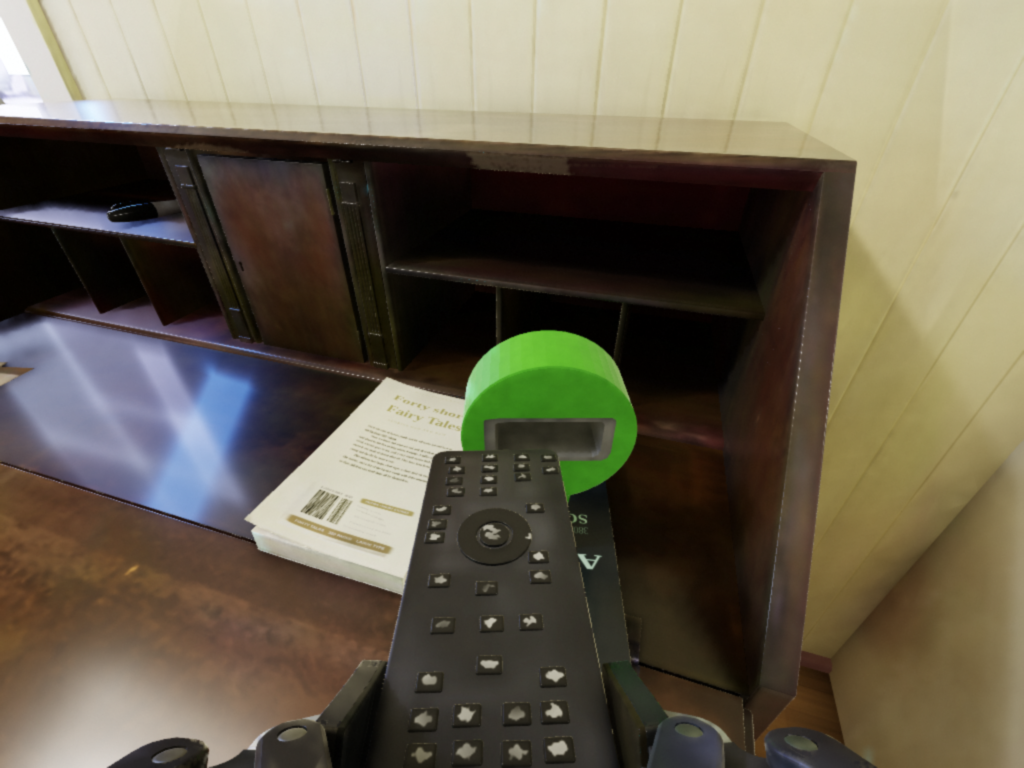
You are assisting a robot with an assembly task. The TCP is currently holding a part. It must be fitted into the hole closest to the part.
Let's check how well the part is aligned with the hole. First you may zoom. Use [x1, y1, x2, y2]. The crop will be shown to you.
[180, 208, 740, 768]
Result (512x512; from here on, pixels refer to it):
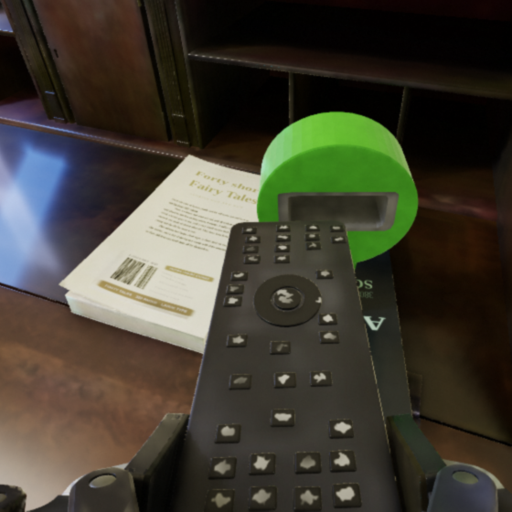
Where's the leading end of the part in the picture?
x=288, y=238
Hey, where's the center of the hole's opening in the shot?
x=337, y=212
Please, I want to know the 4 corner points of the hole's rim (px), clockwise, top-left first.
x=287, y=195, x=388, y=195, x=383, y=227, x=288, y=228
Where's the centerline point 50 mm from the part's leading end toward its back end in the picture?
x=288, y=312
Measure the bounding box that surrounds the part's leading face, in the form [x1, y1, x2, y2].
[235, 219, 340, 256]
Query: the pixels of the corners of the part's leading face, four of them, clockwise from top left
x=235, y=221, x=340, y=219, x=339, y=253, x=239, y=256
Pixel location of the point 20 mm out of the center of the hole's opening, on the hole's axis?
x=339, y=236
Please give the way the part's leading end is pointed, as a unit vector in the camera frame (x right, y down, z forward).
[-0.03, -0.45, 0.89]
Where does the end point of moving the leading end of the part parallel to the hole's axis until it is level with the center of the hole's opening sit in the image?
x=290, y=195
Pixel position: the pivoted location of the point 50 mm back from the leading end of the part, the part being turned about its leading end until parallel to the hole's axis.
x=286, y=324
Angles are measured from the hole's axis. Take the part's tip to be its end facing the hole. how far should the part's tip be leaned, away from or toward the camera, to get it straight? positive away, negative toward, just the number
-8°
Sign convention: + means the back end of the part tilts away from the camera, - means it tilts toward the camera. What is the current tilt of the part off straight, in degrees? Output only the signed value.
-8
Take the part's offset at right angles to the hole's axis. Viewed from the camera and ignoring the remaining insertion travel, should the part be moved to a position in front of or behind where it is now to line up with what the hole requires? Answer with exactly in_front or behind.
behind
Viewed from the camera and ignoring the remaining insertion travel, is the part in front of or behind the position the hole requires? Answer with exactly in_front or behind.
in_front
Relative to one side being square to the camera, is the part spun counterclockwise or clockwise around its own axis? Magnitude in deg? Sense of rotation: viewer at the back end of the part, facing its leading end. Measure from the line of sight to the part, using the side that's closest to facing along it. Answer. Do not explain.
Counterclockwise, 2 deg
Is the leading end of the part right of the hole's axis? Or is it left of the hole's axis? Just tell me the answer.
Left
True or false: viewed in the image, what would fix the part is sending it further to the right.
True
